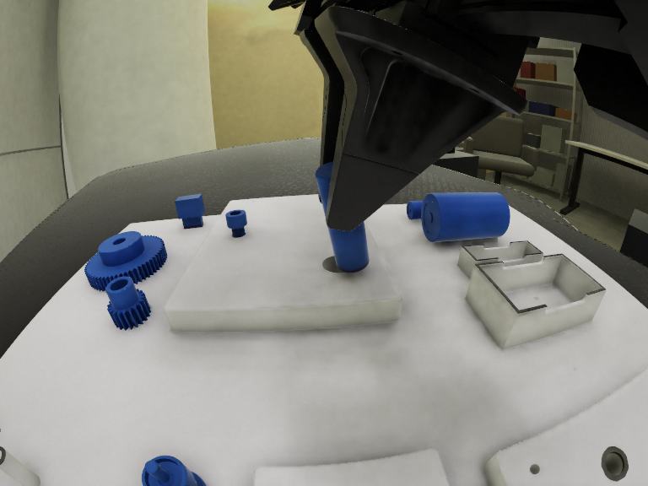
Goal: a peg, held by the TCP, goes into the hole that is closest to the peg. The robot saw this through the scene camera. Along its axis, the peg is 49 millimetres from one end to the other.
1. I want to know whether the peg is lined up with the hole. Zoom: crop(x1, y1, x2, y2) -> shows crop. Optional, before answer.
crop(310, 200, 410, 300)
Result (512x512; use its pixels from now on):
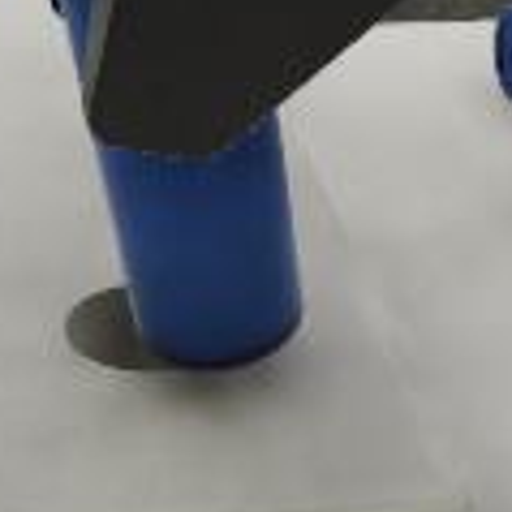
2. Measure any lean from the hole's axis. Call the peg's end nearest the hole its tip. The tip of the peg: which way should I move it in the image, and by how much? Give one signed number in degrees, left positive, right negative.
9°
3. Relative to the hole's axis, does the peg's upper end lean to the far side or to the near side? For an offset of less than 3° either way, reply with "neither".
near side
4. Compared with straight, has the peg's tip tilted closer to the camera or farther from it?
Farther from the camera.
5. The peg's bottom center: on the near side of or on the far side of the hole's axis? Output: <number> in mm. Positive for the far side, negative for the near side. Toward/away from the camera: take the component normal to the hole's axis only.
-4.2
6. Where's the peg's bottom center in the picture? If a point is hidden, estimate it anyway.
x=220, y=314
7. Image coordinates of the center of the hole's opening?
x=151, y=324
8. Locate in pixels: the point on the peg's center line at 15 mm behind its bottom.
x=197, y=190
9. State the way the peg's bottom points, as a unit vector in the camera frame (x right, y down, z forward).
[0.20, 0.77, 0.61]
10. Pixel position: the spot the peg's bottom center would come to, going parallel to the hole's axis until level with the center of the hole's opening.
x=219, y=346
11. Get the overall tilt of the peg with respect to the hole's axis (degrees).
15°
